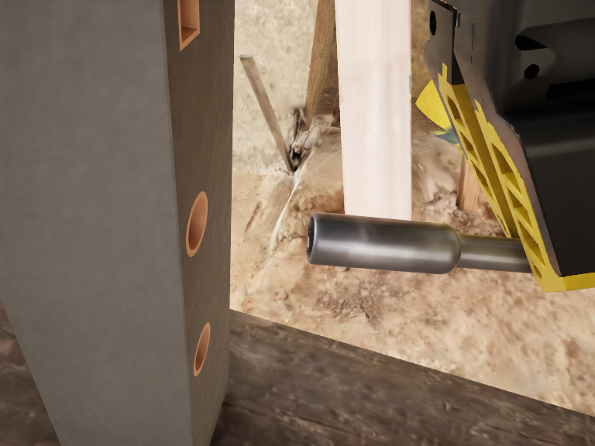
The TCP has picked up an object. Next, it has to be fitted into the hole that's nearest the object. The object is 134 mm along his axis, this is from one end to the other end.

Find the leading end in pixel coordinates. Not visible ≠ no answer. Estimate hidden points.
(309, 237)

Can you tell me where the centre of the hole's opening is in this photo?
(197, 224)

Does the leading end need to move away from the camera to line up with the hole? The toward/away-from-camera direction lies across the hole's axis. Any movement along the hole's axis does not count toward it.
yes

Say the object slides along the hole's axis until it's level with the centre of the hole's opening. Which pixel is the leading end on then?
(185, 215)

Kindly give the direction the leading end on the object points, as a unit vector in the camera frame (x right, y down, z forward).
[-0.99, -0.08, -0.13]

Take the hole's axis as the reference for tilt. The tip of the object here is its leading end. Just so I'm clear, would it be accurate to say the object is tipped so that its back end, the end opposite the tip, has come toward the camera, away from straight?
No

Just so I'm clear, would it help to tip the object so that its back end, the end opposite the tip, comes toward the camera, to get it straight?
Yes

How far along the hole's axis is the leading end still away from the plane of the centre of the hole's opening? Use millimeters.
34 mm

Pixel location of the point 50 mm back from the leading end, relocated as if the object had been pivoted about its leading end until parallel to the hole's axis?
(502, 272)

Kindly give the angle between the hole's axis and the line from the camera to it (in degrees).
74.9°

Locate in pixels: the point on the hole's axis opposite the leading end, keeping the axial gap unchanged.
(310, 244)

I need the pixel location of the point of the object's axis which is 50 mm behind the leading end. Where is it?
(488, 250)

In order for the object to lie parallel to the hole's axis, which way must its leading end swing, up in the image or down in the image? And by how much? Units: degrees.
up, 6.0°

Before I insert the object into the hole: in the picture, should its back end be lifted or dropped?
Dropped

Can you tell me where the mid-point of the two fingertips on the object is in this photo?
(554, 272)
